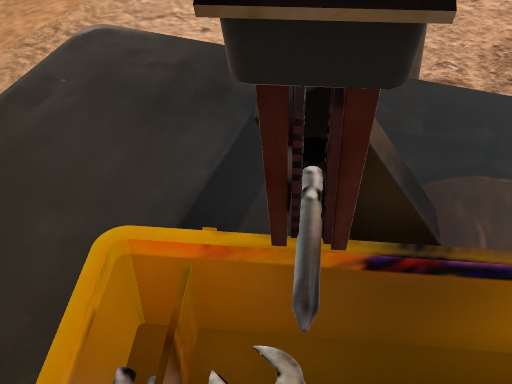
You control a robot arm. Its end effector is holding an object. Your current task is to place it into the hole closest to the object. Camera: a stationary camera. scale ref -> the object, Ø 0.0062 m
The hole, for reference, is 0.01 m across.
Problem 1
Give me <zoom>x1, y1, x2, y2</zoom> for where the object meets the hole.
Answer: <zoom>220, 70, 400, 250</zoom>
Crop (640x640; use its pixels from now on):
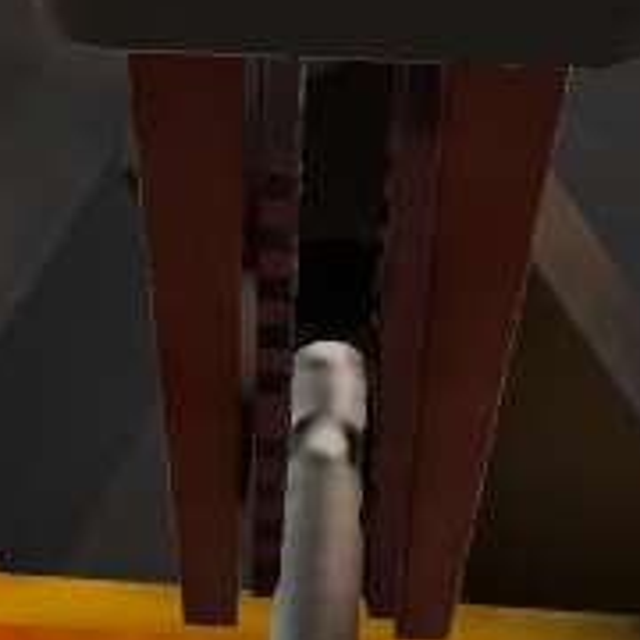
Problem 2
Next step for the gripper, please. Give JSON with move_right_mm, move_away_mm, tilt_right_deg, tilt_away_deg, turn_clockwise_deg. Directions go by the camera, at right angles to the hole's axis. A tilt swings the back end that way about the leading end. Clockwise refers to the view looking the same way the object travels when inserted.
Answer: {"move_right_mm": 0.1, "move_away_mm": -4.2, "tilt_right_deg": 0, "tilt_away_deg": 0, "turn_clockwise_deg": 0}
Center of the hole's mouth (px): (333, 286)
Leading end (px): (329, 367)
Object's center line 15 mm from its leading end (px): (322, 499)
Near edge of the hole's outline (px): (336, 236)
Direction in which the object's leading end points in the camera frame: [0.10, -0.68, 0.72]
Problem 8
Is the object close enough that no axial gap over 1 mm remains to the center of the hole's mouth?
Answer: No
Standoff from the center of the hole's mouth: 5.2 mm
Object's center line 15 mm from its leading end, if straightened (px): (323, 498)
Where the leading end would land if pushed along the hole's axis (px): (330, 326)
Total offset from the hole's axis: 4.2 mm
